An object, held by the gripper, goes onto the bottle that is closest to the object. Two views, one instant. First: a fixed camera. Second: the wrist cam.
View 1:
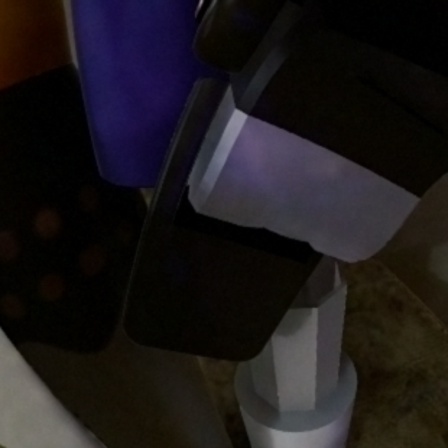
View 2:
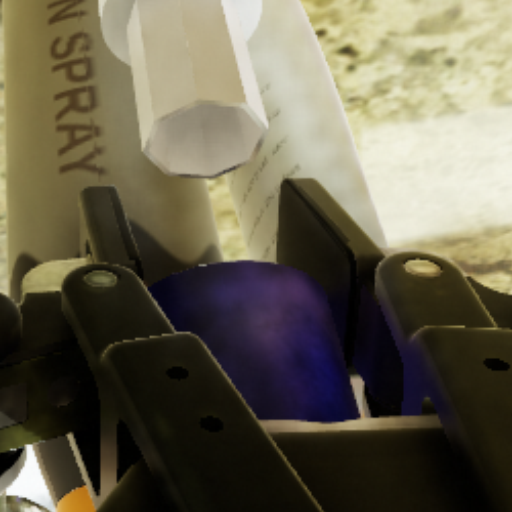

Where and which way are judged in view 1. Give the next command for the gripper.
Shift the object 12.9 mm to the right and 1.4 mm further from the camera. Then guide it straight on.
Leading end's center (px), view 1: [207, 143]
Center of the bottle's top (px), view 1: [290, 272]
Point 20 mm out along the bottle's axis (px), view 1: [288, 183]
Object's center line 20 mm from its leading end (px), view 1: [197, 21]
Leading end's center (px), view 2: [224, 314]
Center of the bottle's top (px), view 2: [205, 141]
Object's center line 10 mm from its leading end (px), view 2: [234, 366]
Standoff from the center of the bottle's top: 29.5 mm
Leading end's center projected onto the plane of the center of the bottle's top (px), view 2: [199, 184]
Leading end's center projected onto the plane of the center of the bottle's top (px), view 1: [229, 284]

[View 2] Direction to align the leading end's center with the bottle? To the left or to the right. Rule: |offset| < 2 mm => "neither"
Right

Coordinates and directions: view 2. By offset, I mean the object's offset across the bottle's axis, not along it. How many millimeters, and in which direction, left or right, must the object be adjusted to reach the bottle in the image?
2.5 mm, right
